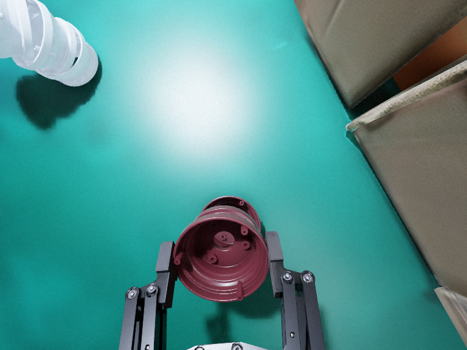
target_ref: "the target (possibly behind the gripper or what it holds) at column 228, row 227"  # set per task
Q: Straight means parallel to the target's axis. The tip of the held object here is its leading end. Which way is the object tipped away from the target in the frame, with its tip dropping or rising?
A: rising
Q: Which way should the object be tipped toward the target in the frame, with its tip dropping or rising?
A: dropping
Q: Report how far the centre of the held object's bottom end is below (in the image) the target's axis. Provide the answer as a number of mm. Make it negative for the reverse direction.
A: -0.2
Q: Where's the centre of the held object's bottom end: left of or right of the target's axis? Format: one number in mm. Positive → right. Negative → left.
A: -0.6
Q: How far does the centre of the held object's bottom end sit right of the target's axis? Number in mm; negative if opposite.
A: -0.6
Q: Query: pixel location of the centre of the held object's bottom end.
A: x=224, y=238
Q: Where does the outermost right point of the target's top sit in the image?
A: x=261, y=228
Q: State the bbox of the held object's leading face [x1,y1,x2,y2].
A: [189, 205, 260, 269]
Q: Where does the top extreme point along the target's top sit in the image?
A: x=228, y=195
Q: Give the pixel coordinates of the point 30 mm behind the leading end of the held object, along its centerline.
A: x=220, y=265
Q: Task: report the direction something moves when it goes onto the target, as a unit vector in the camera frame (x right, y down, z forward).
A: [0.04, 0.04, 1.00]
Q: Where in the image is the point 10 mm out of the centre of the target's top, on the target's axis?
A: x=227, y=230
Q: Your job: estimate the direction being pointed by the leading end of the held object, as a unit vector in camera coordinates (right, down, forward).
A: [0.04, -0.23, 0.97]
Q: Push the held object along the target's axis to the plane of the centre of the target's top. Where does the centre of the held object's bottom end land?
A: x=227, y=227
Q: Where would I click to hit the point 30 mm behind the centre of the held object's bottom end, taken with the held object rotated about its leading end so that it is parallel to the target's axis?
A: x=220, y=251
